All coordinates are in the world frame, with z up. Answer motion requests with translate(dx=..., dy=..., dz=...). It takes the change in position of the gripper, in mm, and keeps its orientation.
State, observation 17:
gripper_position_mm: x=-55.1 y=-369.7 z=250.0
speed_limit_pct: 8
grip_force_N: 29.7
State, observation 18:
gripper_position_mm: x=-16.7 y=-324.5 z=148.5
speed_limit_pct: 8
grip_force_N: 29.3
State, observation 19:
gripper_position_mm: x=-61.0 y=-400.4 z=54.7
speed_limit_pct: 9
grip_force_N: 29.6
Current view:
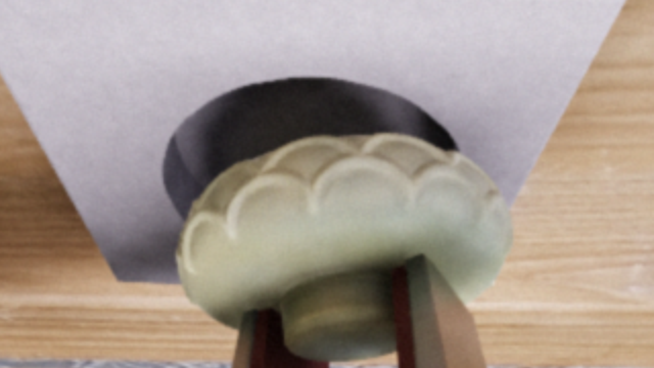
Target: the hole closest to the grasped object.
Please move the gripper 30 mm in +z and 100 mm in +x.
translate(dx=100.0, dy=0.0, dz=30.0)

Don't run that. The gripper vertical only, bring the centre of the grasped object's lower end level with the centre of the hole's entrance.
translate(dx=0.0, dy=0.0, dz=-8.9)

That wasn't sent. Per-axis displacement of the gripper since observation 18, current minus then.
x=-44.3 y=-75.9 z=-93.8
